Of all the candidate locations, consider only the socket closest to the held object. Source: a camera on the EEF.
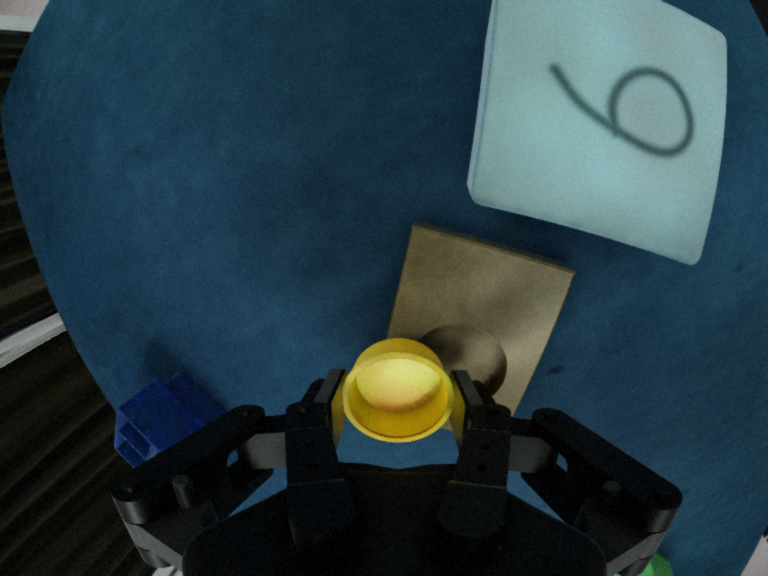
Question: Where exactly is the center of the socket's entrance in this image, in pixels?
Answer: [457, 369]

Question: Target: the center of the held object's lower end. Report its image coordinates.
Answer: [398, 377]

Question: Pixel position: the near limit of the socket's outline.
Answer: [468, 324]

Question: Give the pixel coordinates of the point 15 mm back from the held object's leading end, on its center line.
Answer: [398, 396]

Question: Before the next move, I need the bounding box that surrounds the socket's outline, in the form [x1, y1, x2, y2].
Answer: [408, 324, 506, 407]

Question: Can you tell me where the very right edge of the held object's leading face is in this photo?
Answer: [442, 382]

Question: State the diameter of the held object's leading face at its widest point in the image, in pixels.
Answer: 91 px

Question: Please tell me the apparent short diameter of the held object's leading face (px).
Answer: 75 px

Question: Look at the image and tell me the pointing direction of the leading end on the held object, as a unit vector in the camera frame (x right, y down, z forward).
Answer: [0.04, -0.32, 0.95]

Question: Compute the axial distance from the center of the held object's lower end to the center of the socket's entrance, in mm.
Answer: 9 mm

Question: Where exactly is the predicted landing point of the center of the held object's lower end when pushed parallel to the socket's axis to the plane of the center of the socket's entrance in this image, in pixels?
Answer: [401, 367]

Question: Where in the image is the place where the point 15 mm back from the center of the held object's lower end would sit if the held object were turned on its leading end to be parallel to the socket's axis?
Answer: [391, 396]

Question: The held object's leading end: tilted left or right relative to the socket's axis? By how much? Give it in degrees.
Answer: left, 10°

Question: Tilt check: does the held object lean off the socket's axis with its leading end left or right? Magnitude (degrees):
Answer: left, 10°

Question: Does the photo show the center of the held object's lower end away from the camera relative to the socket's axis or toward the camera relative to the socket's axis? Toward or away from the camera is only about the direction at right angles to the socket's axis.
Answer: away

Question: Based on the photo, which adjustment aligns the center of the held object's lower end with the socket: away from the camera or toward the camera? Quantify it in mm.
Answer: toward, 5 mm

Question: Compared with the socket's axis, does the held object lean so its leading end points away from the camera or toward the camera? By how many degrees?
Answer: away, 2°
